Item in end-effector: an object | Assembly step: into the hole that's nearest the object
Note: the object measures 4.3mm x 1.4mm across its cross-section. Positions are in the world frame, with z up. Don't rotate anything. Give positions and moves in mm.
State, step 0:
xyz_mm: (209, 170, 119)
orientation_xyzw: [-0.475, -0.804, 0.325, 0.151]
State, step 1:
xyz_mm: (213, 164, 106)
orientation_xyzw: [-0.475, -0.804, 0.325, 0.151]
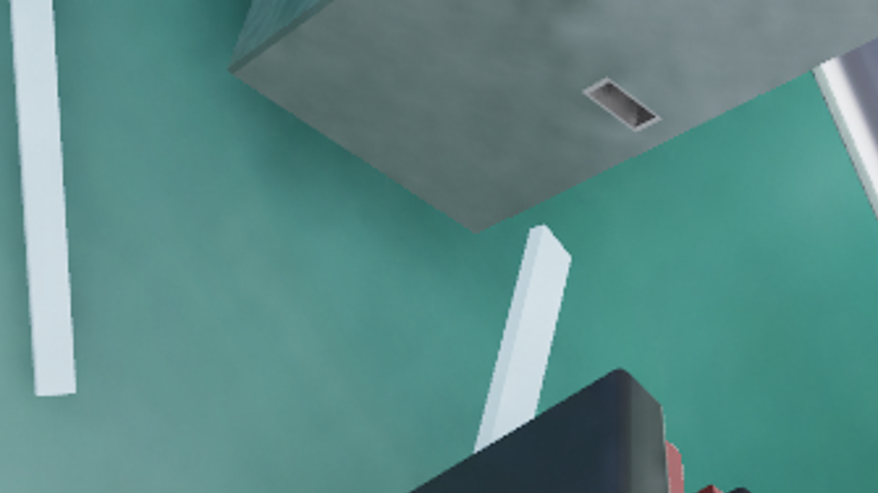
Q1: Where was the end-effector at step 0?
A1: (209, 170, 119)
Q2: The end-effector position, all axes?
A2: (213, 164, 106)
